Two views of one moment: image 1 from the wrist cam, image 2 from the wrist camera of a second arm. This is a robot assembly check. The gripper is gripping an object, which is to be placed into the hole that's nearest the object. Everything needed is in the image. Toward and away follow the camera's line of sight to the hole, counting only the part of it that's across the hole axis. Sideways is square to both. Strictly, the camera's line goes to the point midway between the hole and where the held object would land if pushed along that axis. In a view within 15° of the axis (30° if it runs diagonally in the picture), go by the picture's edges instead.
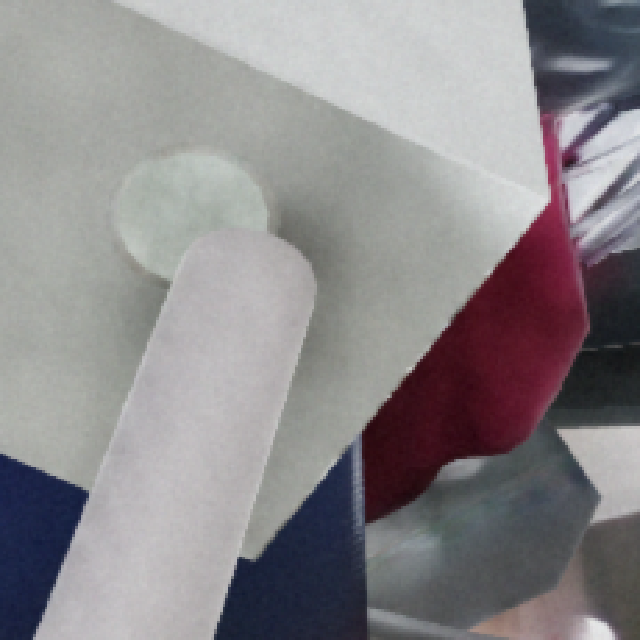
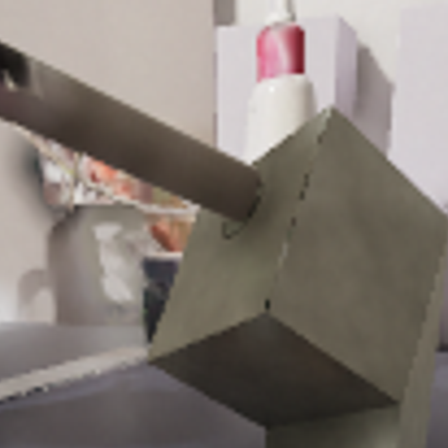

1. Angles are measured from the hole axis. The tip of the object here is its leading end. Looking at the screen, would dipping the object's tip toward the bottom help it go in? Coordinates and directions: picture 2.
Yes
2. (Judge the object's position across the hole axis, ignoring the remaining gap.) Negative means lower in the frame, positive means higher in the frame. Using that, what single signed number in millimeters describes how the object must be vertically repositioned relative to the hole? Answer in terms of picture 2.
-3.8 mm
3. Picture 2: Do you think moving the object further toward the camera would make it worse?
Yes
